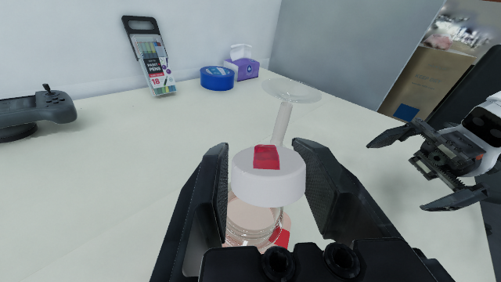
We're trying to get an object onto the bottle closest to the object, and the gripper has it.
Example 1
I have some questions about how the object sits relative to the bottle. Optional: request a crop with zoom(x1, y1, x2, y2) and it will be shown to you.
zoom(170, 140, 310, 280)
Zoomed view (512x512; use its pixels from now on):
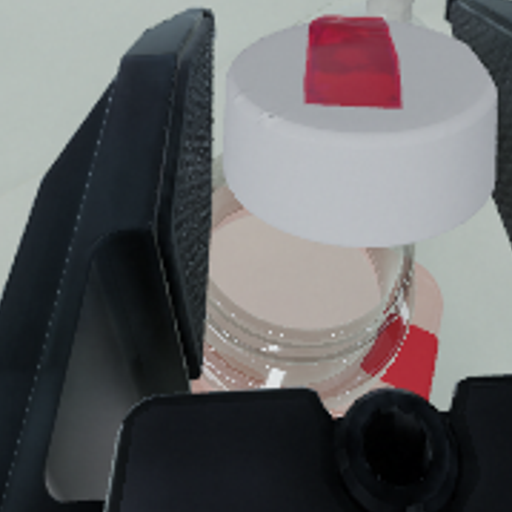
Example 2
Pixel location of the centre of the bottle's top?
(301, 220)
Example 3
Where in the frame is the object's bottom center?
(358, 154)
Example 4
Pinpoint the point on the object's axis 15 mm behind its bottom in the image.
(359, 63)
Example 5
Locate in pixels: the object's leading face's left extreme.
(229, 141)
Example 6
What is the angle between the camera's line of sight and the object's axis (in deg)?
56°
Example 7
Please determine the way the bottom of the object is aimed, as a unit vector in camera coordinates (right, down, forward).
[0.02, 0.93, 0.35]
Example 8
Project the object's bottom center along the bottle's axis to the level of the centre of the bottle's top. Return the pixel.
(346, 194)
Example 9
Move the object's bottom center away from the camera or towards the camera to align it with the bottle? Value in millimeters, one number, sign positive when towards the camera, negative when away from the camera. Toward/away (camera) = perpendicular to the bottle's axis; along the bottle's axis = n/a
7
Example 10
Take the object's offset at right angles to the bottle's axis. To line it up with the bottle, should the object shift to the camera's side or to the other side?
the camera's side
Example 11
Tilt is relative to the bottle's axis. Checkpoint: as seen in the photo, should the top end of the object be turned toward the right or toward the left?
right
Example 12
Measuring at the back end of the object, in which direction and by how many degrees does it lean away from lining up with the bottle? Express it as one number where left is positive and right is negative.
+12°
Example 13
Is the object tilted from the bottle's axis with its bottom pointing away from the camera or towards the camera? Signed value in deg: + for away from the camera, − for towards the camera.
-14
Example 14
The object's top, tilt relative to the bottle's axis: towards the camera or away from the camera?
Away
